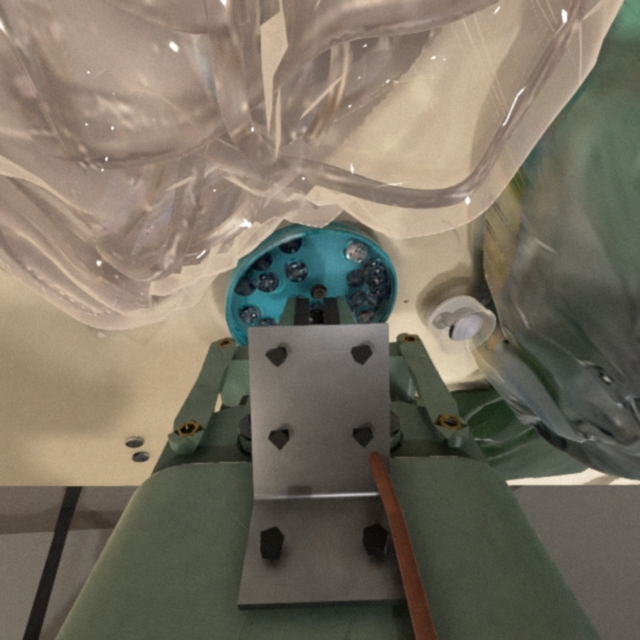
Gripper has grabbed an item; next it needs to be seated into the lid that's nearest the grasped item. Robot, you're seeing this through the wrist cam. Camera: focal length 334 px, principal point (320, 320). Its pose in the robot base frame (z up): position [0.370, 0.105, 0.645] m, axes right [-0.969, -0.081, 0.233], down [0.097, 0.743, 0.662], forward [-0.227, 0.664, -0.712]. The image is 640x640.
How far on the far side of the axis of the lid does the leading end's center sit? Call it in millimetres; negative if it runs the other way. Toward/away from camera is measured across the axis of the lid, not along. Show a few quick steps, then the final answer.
Leading end at (316, 317), lid at (315, 310)
Gap along the axis ≈ 5.5 mm
Pushed straight in, it lands at (314, 311)
Its miss has a component of 0.1 px away from the camera
Scale that way ≈ 1.25 px/mm
Offset = 0.1 / 1.25 = 0.1 mm
Answer: 0.1

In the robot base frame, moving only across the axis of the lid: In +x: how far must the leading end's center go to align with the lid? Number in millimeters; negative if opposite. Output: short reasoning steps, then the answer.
Move right ≈ 0.9 mm, along [-0.95, -0.32, 0.00]
Move away from the camera ≈ -0.1 mm, along [-0.32, 0.95, 0.00]
x: 0.9 × -0.95 + -0.1 × -0.32 = -0.8 mm
Answer: -0.8

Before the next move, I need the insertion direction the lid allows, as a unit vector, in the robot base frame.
[0.00, 0.00, -1.00]

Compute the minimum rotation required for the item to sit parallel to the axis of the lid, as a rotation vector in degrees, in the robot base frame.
[-9, -13, 0]

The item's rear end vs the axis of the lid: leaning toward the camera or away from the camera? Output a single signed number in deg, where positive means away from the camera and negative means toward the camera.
-13

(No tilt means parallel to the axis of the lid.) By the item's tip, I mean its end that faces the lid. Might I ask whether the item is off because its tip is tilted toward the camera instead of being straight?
No

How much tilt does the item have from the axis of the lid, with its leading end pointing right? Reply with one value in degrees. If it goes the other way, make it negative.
9

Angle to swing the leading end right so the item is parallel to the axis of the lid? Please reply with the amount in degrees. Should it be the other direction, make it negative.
-9

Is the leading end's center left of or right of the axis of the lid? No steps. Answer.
left

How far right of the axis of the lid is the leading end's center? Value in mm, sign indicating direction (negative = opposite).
-0.9

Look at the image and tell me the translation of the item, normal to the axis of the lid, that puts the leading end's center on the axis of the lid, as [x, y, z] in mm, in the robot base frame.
[-0.9, -0.4, 0.0]

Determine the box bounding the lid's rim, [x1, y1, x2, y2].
[229, 234, 395, 366]

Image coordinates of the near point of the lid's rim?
(291, 240)

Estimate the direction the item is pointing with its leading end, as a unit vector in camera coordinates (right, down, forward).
[-0.03, -0.54, 0.84]

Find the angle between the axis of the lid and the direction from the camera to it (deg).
43 deg

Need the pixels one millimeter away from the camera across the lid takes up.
1.2
